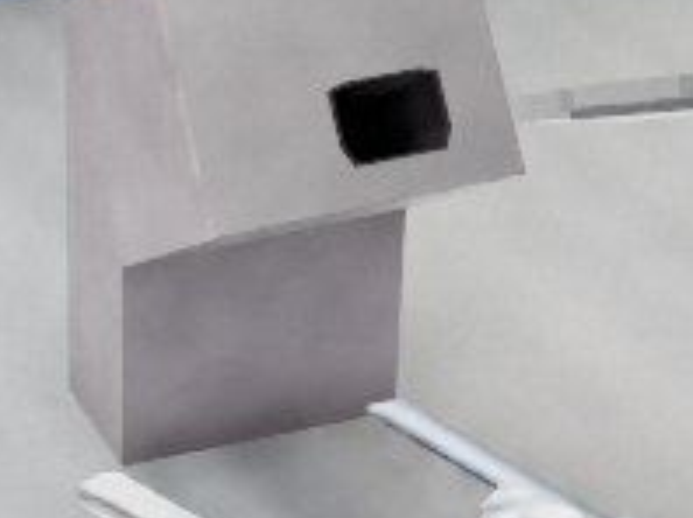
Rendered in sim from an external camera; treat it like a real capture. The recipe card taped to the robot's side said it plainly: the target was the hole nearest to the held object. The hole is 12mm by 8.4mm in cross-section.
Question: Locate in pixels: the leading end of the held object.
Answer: (537, 109)
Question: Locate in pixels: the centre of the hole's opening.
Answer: (391, 116)
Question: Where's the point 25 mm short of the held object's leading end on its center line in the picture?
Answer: (667, 96)
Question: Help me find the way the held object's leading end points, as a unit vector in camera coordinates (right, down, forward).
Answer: [-0.25, 0.10, 0.96]
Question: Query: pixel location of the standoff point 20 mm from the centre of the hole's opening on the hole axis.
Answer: (464, 88)
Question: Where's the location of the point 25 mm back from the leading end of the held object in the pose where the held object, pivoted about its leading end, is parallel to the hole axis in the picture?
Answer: (657, 68)
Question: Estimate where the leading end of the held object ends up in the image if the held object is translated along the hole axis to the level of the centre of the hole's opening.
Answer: (431, 144)
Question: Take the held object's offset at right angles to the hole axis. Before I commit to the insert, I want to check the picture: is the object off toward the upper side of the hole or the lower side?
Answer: It's off toward the lower side in the picture.
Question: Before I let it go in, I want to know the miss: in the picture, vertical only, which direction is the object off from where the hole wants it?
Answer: Down
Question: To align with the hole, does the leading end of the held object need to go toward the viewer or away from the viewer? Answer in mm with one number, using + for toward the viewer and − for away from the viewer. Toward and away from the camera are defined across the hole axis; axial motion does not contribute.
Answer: 3.3
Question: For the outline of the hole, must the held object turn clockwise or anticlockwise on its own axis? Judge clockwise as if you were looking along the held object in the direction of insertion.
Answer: Anticlockwise
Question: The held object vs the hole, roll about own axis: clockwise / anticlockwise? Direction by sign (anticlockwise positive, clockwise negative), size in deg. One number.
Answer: -12
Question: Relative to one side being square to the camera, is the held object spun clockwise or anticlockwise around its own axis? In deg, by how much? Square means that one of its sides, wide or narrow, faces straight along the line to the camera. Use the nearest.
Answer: Clockwise, 7°
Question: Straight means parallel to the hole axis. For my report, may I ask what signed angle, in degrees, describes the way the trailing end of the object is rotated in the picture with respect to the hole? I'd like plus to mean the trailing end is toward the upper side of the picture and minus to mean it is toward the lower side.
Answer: -6°
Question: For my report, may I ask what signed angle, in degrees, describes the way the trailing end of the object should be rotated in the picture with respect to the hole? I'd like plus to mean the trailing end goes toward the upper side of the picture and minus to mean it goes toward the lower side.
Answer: +6°
